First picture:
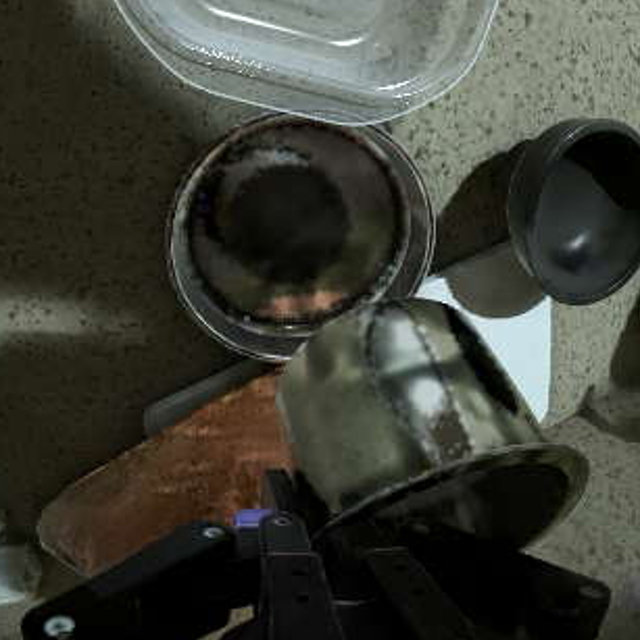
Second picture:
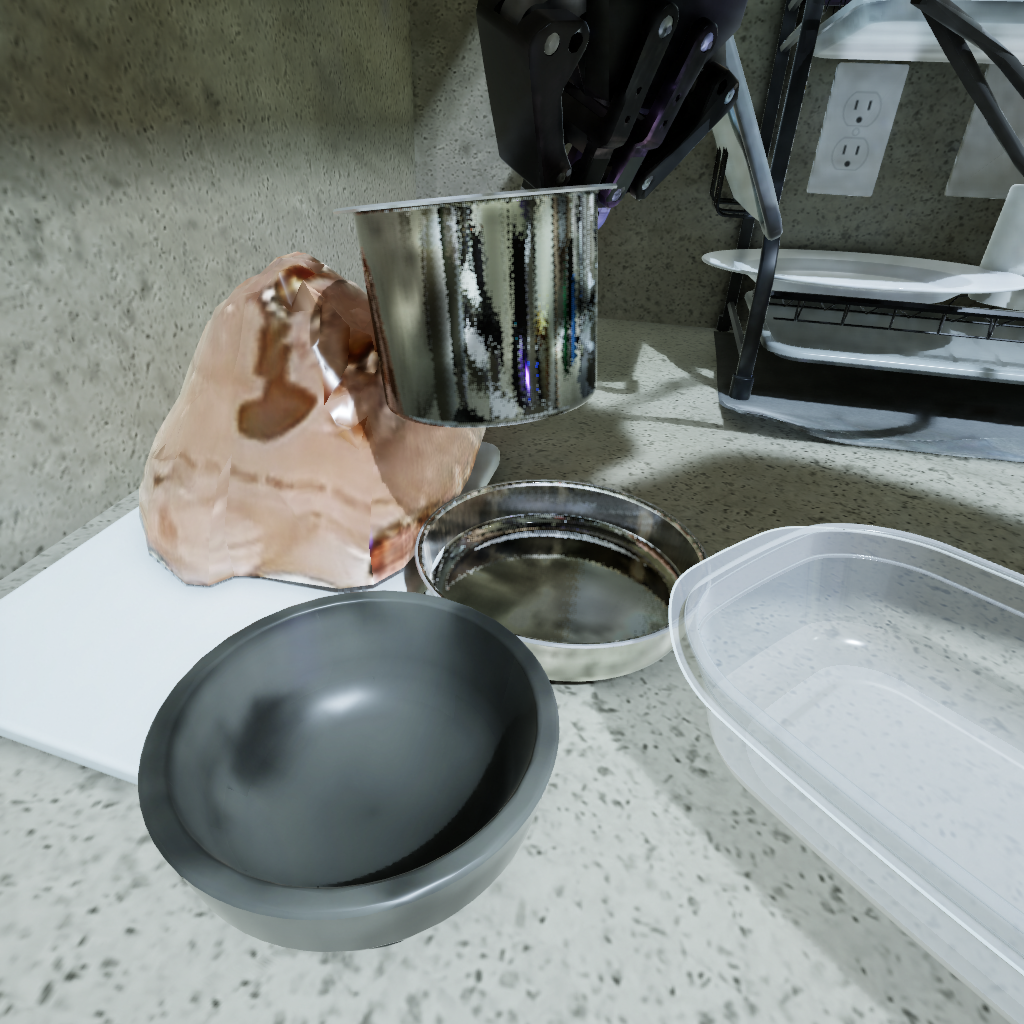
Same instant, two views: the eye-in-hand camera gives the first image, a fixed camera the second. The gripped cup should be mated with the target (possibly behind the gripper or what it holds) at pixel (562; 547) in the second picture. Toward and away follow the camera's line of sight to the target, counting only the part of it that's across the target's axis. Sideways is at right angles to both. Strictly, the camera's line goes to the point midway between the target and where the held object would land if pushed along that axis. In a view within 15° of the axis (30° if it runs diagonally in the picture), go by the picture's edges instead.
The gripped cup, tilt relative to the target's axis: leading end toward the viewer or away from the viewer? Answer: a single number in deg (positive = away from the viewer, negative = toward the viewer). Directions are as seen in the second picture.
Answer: -5
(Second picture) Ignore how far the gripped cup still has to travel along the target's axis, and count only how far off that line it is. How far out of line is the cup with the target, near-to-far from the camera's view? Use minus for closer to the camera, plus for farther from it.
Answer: +4.3 mm
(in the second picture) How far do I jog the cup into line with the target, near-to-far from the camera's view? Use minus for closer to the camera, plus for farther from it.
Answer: -4.3 mm
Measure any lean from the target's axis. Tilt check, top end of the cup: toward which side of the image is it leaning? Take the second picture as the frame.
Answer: Left
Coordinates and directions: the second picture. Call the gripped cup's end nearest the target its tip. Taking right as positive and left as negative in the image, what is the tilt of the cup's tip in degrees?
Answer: 6°
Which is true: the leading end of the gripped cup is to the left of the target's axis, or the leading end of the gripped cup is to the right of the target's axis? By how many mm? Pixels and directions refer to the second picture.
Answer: 34.7 mm left
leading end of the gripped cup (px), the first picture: [381, 382]
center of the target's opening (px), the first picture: [307, 247]
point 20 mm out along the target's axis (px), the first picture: [317, 263]
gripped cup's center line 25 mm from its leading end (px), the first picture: [400, 429]
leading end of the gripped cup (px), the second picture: [492, 397]
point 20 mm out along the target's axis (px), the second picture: [565, 509]
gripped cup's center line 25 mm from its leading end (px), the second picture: [487, 335]
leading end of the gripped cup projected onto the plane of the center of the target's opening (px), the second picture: [488, 537]
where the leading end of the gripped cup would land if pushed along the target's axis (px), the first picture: [336, 301]
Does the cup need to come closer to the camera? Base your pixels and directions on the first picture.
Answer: Yes.
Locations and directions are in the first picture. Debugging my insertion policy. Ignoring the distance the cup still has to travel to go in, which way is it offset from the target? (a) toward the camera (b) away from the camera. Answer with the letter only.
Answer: b
